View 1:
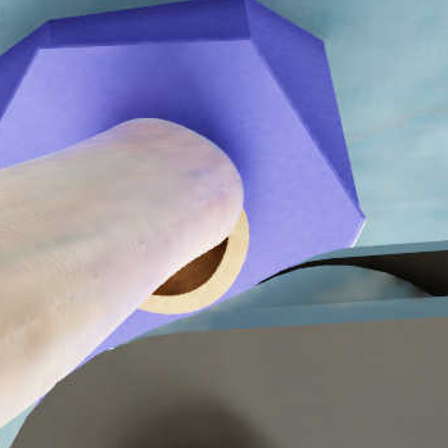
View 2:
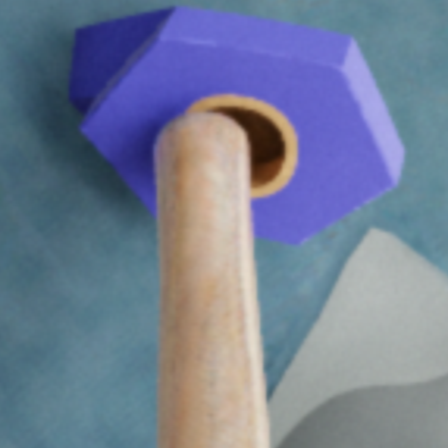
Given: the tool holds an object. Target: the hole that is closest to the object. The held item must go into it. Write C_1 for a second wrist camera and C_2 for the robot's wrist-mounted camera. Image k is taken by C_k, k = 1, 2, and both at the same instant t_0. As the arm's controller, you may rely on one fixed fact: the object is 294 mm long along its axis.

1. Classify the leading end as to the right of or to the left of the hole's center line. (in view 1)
right

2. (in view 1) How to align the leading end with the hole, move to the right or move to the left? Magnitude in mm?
3.7 mm left

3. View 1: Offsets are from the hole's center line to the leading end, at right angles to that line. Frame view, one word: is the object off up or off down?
up

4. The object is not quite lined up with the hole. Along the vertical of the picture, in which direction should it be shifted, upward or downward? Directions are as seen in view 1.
Downward

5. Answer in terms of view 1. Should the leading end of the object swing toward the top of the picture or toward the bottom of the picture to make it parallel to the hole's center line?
down

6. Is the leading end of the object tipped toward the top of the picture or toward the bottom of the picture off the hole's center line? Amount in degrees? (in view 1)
13° up

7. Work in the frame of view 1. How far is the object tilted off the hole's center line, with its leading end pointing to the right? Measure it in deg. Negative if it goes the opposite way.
6

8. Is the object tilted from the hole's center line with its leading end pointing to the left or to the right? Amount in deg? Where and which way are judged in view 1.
6° right
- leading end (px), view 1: (168, 184)
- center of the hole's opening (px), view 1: (148, 225)
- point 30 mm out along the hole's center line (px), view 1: (129, 208)
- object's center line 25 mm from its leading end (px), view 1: (138, 202)
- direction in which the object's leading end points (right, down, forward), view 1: [0.21, -0.11, 0.97]
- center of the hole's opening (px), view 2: (236, 148)
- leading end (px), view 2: (201, 148)
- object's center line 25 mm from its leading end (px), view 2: (204, 210)
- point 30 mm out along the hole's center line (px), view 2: (208, 222)
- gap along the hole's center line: 2.3 mm
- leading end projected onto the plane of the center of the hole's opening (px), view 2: (203, 143)
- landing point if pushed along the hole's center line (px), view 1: (169, 186)

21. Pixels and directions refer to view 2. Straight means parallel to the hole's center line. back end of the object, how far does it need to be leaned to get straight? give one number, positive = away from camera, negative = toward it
+3°

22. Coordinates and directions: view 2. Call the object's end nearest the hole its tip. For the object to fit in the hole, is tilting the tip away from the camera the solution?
No
